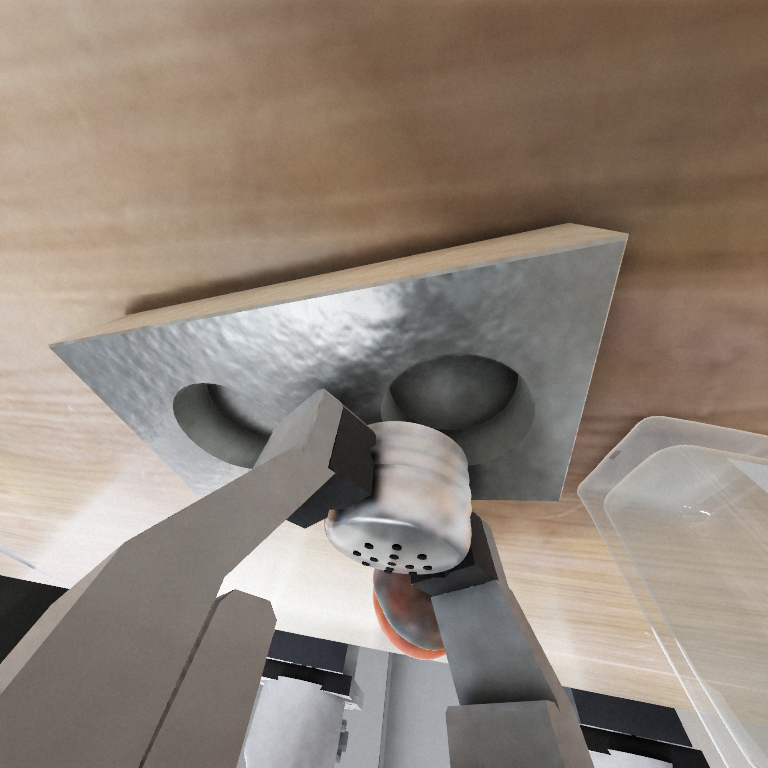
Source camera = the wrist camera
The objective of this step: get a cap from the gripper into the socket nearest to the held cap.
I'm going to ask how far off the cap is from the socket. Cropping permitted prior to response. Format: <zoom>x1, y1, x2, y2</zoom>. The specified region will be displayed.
<zoom>170, 250, 570, 650</zoom>
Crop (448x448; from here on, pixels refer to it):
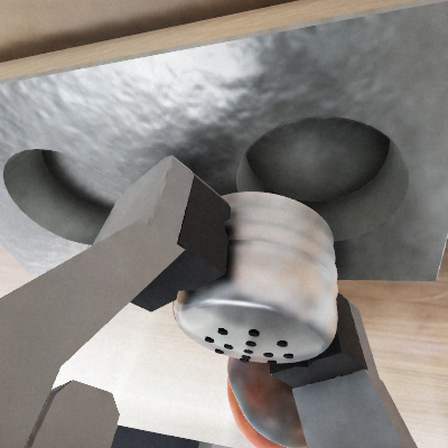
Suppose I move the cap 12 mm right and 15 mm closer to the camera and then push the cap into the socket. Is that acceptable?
No. Tilt the cap's back end 4.0 deg closer to the camera, pivoting on its leading end. Then make that move, and push it straight in.
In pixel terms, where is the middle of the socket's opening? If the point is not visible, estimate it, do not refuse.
(317, 189)
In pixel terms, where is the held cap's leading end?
(260, 240)
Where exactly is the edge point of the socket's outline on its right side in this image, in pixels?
(406, 192)
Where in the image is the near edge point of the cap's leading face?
(256, 191)
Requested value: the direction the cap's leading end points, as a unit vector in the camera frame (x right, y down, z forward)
[0.14, -0.63, 0.77]
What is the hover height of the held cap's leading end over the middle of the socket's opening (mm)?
2 mm
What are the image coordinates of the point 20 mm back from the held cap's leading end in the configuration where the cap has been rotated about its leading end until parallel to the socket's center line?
(249, 332)
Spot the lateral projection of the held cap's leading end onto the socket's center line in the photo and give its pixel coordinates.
(318, 196)
